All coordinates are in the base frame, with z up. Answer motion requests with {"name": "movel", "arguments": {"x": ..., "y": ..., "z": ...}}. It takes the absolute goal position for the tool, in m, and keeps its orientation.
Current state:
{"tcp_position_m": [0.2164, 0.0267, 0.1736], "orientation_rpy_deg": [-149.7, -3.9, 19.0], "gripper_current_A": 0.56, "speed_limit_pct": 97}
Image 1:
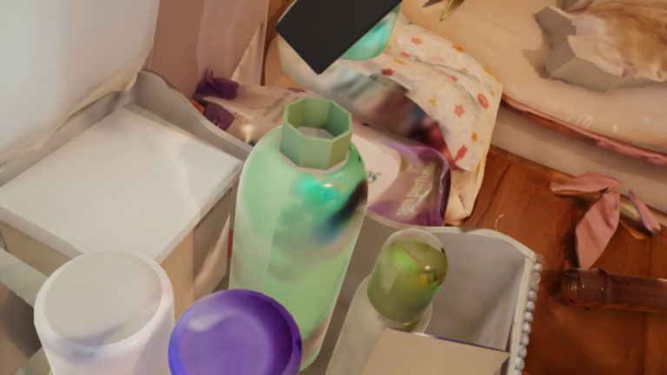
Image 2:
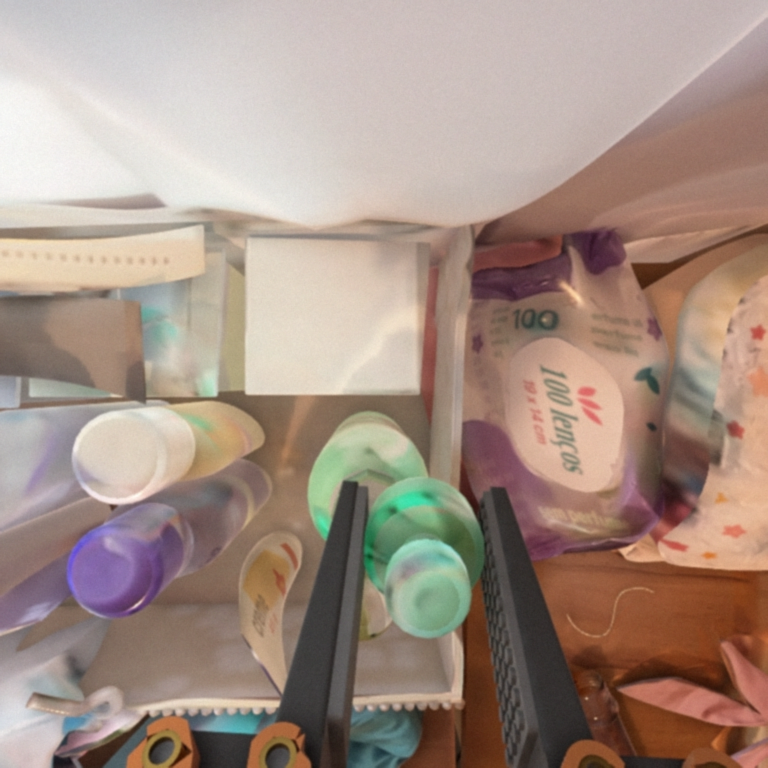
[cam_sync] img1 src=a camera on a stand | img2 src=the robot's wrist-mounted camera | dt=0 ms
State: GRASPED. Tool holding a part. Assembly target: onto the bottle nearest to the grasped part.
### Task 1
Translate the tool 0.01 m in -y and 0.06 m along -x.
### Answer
{"name": "movel", "arguments": {"x": 0.1564, "y": 0.0167, "z": 0.1736}}

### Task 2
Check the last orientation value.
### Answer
[-149.7, -3.9, 19.0]
